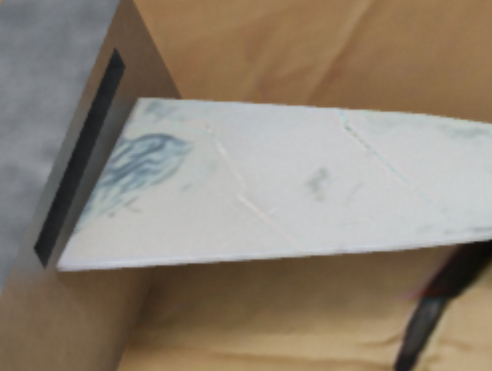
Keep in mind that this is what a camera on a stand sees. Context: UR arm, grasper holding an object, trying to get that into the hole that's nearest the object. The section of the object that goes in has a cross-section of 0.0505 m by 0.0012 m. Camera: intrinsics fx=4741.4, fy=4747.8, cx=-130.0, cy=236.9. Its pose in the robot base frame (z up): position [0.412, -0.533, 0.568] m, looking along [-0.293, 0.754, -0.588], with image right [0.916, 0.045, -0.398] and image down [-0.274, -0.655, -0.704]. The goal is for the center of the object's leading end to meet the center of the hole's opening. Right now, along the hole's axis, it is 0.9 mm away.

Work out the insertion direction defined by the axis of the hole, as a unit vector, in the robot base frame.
[-0.96, 0.29, 0.00]
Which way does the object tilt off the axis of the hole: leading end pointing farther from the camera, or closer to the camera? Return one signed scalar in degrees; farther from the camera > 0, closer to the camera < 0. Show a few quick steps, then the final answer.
Leading end at [98, 182]
50 mm back along its center line: [347, 184]
If it were straight, that would be at [339, 161]
The difference has a component of 7.7 px farther from the camera
At about 2.23 px/mm, that's 7.7 / 2.23 = 3.5 mm
Its back end leans asin(3.5 / 50) = 4° that way, so its leading end points closer to the camera
Final answer: -4
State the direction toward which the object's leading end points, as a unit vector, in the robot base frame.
[-0.95, 0.29, 0.11]
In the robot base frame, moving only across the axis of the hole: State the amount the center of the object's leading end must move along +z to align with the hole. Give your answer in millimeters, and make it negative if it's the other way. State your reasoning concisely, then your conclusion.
Move down in the image ≈ -5.3 mm, along [-0.19, -0.64, -0.74]
Move farther from the camera ≈ -4.4 mm, along [0.21, 0.71, -0.67]
z: -5.3 × -0.74 + -4.4 × -0.67 = 6.9 mm
Final answer: 6.9
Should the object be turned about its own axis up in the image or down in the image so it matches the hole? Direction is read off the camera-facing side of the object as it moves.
Down
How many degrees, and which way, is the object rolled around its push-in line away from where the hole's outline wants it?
5° clockwise.
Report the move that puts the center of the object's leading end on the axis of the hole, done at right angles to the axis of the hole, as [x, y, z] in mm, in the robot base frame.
[0.1, 0.3, 6.9]
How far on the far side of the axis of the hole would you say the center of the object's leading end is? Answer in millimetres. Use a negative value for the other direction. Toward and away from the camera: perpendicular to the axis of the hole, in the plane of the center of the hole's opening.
4.4
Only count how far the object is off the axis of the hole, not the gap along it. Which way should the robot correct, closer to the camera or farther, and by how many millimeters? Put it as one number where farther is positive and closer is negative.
-4.4 mm
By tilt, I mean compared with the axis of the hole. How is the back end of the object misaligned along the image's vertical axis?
Tilted down
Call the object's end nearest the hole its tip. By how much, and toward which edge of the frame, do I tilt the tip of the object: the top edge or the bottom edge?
5° toward the bottom edge
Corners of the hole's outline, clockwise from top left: [115, 46], [125, 67], [44, 270], [33, 249]
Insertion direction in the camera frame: [-0.86, 0.07, 0.50]
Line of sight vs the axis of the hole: 63°
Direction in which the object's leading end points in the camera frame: [-0.90, -0.01, 0.43]
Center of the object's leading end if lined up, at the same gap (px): [84, 155]
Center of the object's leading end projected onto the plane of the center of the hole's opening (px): [93, 183]
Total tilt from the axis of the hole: 6°
